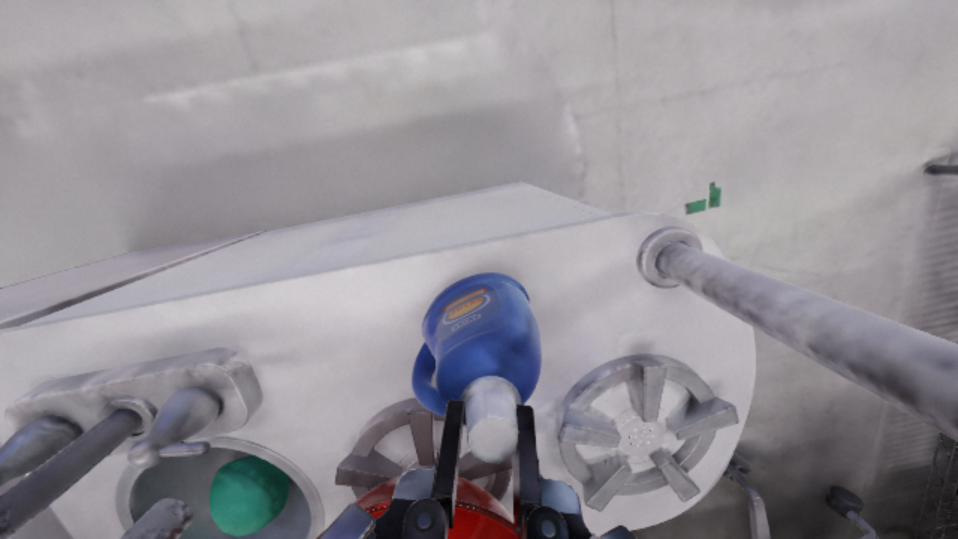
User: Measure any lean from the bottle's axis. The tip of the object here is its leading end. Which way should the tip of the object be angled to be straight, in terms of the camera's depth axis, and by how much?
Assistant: Toward the camera, 6°

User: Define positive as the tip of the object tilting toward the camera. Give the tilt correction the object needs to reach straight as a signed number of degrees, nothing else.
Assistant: 6
